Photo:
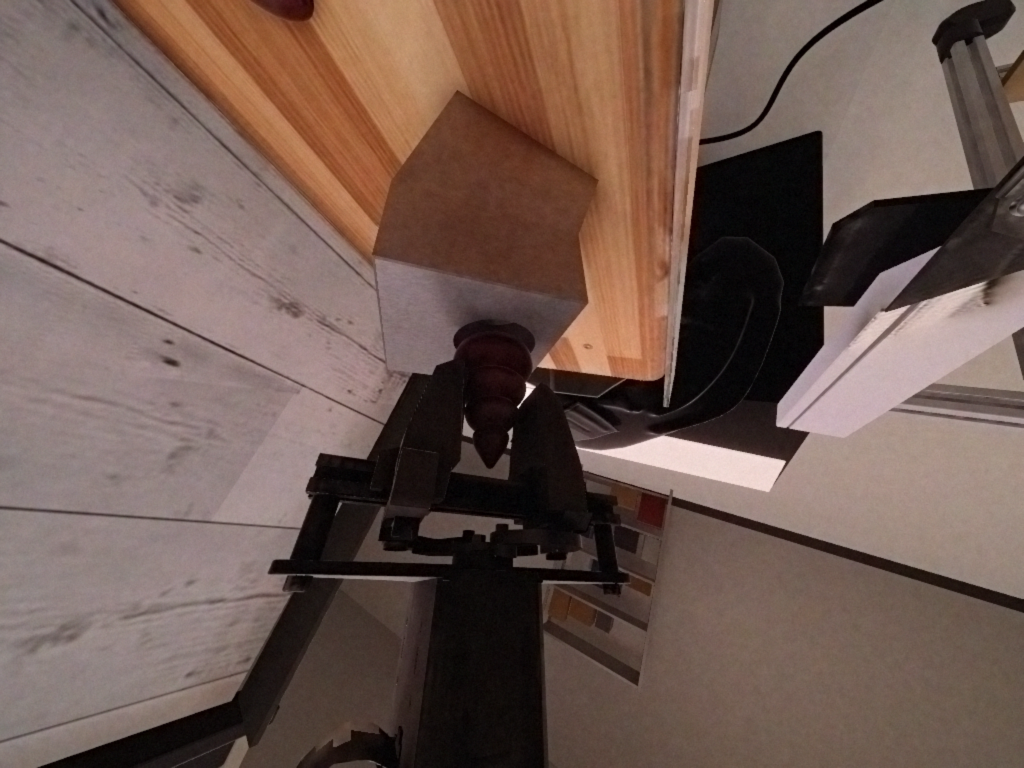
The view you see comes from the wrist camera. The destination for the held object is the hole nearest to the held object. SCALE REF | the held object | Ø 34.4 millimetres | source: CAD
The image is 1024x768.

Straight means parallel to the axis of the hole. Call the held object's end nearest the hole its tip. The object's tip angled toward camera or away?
away

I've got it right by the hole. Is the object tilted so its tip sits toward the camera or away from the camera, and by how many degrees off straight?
Tip away from the camera, 9.2°

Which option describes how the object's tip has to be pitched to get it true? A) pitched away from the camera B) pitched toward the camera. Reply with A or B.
B
